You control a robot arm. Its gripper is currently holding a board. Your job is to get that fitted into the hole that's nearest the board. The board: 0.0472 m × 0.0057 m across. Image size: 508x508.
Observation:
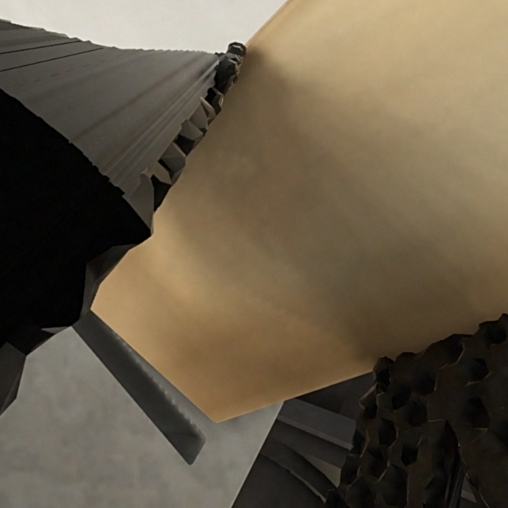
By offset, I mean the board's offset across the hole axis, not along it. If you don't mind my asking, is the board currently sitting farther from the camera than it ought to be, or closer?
closer
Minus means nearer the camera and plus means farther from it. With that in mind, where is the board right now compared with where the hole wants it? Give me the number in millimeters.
-1.4 mm
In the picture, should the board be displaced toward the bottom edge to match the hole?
Yes
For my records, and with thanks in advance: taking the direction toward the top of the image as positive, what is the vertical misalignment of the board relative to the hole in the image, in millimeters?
+5.4 mm
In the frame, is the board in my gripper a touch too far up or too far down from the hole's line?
up
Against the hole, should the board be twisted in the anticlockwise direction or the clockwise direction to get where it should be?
clockwise
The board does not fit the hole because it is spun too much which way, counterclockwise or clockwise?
counterclockwise
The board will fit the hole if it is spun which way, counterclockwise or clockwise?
clockwise
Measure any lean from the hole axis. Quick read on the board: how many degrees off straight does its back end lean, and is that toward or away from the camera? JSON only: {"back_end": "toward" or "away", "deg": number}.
{"back_end": "away", "deg": 10}
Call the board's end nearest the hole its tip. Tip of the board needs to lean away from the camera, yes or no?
Yes
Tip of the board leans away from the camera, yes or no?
No
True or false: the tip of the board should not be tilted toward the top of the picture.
False
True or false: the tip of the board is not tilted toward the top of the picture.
True
